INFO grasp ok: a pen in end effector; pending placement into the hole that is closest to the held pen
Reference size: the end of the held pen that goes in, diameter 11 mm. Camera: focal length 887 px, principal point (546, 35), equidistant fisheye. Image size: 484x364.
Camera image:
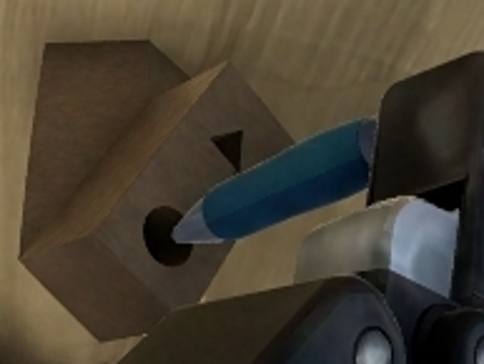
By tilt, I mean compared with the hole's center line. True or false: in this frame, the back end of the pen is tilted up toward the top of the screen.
True
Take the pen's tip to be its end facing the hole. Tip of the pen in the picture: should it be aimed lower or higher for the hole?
higher
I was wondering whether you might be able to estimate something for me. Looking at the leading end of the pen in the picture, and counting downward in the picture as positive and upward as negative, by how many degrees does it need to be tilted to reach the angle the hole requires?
-4°
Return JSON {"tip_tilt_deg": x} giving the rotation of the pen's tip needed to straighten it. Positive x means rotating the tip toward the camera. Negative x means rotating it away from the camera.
{"tip_tilt_deg": -4}
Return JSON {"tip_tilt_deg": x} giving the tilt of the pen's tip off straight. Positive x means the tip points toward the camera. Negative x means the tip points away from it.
{"tip_tilt_deg": 4}
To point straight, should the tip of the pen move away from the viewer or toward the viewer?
away
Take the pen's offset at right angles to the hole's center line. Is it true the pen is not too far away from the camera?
Yes
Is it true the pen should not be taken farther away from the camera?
No
